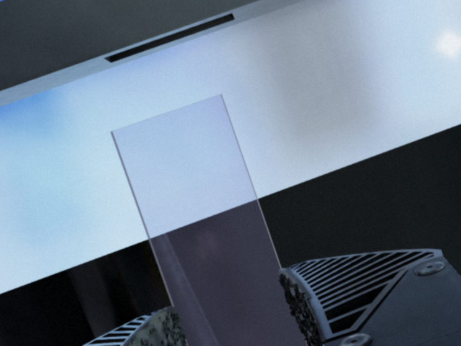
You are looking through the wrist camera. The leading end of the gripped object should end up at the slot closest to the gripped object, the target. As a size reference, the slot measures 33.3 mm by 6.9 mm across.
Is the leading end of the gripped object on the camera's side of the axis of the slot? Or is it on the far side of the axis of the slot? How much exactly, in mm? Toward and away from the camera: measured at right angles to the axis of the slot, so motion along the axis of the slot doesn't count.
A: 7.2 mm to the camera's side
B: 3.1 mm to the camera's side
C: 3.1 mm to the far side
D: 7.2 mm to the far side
A

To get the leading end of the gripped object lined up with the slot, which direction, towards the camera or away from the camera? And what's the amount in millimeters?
Away, 7.2 mm

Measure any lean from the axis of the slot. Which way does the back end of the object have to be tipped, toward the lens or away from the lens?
Toward the lens

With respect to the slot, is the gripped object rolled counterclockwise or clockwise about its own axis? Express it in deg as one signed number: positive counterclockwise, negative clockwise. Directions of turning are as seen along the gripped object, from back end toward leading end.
+6

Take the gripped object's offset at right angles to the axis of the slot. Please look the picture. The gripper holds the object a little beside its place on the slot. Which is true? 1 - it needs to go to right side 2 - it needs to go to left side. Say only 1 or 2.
1

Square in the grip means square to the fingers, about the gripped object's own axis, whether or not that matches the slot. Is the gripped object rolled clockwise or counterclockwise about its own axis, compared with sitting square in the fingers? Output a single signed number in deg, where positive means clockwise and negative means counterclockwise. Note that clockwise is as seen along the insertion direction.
-6

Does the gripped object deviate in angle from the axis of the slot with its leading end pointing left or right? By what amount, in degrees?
Left, 1°
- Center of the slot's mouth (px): [170, 38]
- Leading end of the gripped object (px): [165, 113]
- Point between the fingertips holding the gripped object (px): [237, 314]
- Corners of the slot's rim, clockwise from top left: [103, 58], [232, 13], [234, 19], [110, 62]
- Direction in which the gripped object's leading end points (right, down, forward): [-0.33, -0.94, -0.06]
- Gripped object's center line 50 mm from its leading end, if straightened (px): [231, 321]
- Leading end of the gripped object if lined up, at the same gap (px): [192, 108]
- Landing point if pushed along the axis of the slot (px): [142, 39]
